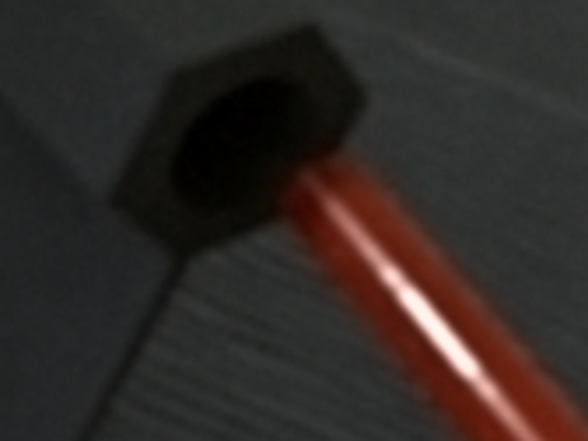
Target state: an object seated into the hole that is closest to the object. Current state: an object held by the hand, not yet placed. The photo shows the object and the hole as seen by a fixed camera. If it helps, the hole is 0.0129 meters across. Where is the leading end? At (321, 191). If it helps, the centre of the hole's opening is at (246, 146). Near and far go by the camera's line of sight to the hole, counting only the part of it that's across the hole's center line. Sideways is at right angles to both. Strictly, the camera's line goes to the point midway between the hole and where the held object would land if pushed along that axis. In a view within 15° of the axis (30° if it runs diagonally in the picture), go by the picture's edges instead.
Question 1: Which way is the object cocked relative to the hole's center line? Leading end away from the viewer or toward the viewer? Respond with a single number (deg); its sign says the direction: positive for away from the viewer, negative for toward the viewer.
1
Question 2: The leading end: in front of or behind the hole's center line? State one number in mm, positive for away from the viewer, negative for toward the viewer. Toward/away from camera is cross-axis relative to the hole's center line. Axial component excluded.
5.5
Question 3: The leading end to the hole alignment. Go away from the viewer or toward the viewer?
Toward
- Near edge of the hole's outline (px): (205, 107)
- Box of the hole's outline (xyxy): [170, 76, 318, 213]
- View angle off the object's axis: 54°
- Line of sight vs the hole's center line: 52°
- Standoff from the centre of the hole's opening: 3.8 mm
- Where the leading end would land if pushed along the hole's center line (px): (293, 163)
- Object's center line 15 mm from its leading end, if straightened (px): (441, 307)
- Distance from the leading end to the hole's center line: 5.8 mm
